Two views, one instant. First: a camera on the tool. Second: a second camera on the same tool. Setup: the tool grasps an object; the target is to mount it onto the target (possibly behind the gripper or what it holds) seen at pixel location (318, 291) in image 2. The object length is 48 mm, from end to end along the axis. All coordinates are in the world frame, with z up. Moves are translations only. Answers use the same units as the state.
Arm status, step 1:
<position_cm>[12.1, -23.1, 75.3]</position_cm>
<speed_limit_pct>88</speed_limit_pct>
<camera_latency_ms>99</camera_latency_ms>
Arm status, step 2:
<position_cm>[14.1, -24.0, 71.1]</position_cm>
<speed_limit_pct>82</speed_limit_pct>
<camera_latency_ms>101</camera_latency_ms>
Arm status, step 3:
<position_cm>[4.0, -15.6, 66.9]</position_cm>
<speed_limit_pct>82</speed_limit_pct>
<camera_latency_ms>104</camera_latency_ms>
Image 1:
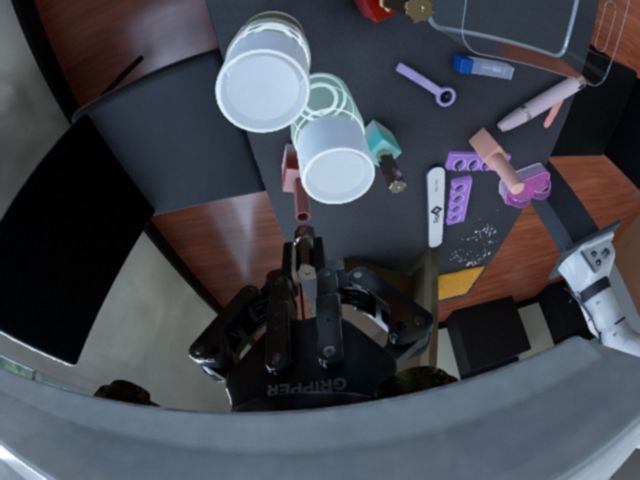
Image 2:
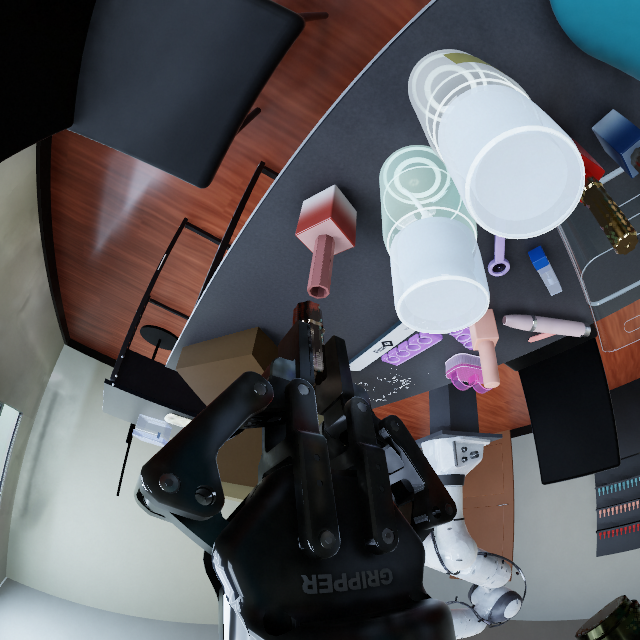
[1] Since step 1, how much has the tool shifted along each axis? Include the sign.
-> [-8.1, 7.5, -8.4]
